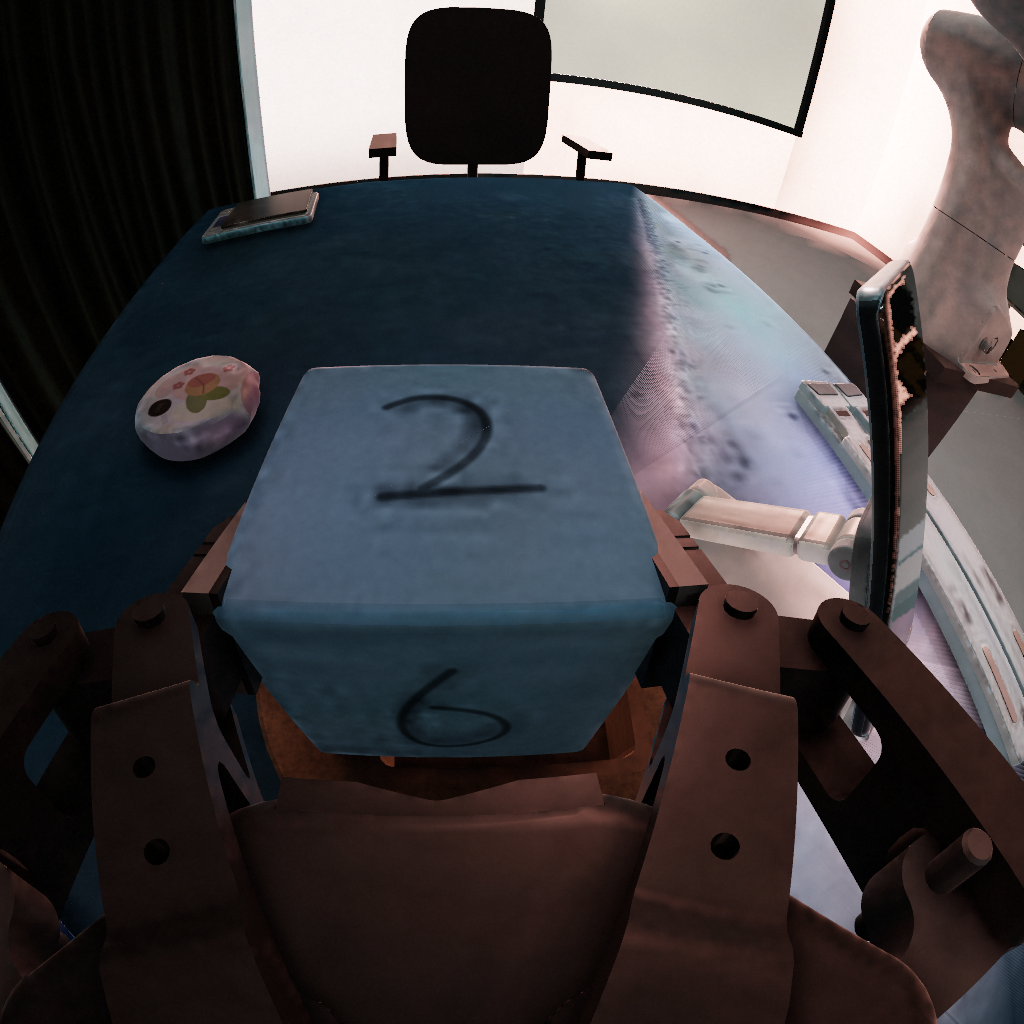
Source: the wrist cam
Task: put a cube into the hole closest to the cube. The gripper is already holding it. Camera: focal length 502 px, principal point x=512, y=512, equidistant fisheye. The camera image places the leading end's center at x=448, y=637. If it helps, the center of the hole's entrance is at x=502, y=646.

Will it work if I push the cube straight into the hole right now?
No. Swing the cube's top 6 degrees to the near side, pivoting on its leading end. Move the cube 16.1 mm right and 1.3 mm to the far side. Then push it straight in.

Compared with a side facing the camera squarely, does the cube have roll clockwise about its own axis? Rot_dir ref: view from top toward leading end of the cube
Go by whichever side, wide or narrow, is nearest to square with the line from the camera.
Yes
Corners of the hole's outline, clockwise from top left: x=391, y=544, x=600, y=543, x=637, y=756, x=378, y=767

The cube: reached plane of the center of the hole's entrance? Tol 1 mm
No
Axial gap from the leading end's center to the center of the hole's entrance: 8.1 mm
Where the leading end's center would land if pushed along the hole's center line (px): x=449, y=648
